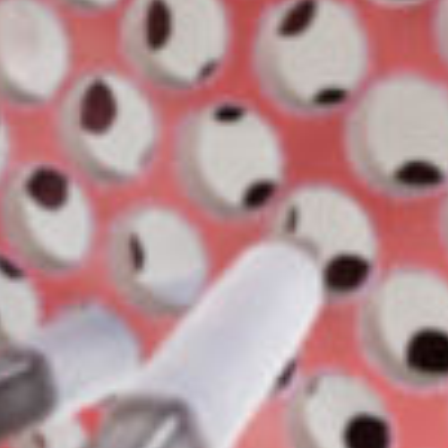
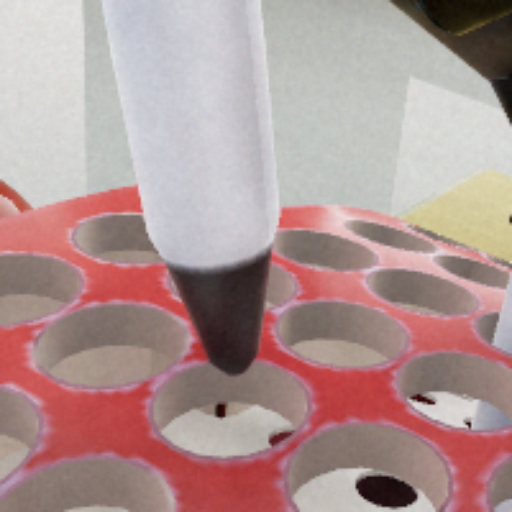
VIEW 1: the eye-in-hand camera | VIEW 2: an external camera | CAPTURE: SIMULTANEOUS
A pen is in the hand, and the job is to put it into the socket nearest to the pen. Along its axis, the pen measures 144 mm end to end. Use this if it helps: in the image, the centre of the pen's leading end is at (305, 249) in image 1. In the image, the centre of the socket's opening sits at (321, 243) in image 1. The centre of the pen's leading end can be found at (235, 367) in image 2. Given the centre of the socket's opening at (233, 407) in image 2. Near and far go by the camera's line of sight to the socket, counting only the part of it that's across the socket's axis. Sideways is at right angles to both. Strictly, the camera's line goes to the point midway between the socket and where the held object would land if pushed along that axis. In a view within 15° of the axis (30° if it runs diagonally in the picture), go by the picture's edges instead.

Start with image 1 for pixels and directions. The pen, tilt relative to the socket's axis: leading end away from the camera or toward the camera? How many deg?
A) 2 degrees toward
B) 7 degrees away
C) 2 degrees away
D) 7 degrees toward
B

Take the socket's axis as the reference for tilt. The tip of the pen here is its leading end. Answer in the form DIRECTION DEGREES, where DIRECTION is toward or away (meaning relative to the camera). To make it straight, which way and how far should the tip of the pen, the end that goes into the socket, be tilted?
toward 7

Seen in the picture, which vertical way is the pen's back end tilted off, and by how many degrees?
Down, 8°

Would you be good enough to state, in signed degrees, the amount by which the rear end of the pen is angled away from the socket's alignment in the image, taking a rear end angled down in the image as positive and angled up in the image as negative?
+8°
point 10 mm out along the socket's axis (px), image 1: (285, 263)
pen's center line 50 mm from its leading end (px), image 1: (178, 416)
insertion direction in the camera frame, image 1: [0.39, -0.04, 0.92]
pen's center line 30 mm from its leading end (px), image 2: (185, 18)
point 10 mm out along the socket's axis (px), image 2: (239, 311)
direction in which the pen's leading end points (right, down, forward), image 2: [0.03, 0.92, 0.39]
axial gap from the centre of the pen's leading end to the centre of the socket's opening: 4 mm
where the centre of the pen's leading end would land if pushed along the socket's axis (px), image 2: (233, 408)
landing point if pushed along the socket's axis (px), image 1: (320, 241)

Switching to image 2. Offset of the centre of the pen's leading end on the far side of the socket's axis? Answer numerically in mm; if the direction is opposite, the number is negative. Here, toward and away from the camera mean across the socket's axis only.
0

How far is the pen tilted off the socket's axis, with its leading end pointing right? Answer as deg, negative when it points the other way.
+10

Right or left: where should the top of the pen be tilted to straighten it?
right

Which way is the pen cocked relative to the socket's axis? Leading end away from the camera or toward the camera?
toward

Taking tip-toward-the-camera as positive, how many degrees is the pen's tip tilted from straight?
4 degrees
